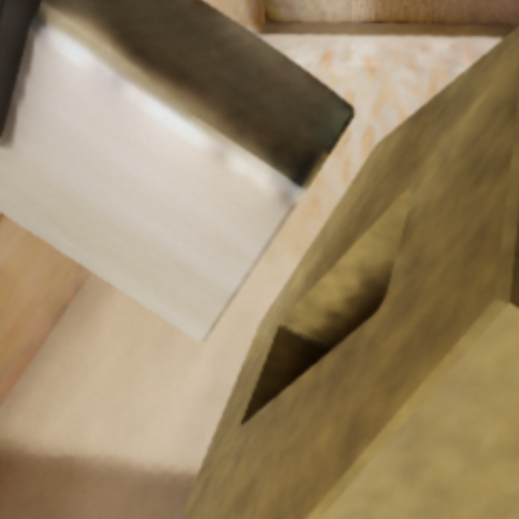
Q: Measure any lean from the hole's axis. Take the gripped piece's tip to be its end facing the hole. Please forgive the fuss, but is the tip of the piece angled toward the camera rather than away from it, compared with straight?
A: Yes
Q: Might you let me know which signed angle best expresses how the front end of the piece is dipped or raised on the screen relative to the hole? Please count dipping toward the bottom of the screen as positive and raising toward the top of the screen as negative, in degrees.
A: +4°
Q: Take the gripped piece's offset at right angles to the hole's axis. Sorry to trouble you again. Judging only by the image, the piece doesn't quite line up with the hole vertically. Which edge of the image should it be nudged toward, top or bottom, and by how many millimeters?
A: Bottom, 6 mm
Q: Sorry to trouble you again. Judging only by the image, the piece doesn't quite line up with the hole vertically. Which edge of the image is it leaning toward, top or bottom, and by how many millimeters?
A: Top, 6 mm
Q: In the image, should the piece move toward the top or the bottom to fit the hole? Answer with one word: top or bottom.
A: bottom
